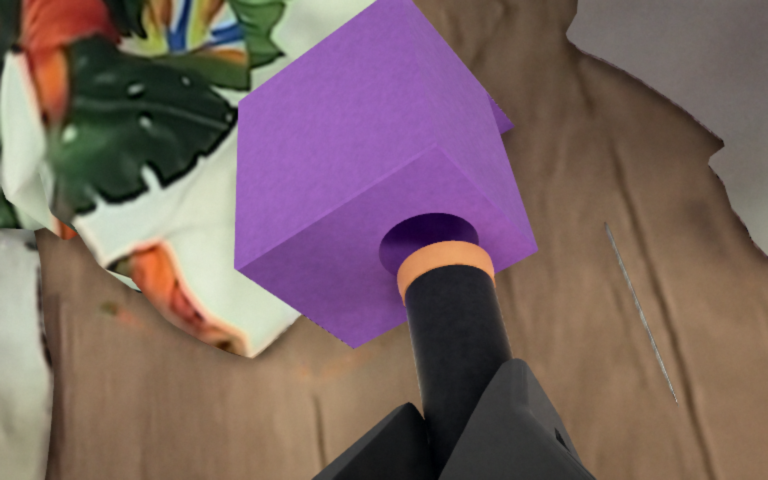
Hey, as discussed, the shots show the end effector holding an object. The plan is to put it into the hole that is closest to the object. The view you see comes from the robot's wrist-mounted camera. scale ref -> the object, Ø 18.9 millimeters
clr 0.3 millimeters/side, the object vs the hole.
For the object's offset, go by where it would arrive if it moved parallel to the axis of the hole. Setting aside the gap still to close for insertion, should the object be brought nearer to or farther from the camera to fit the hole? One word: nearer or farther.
nearer
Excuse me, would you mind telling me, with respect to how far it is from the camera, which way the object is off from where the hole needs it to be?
Too far from the camera
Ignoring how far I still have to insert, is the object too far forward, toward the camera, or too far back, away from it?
It's too far back.
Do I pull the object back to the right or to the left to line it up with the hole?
left
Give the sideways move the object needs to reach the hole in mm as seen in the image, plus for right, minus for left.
-2 mm
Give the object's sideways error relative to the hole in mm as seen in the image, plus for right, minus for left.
+2 mm
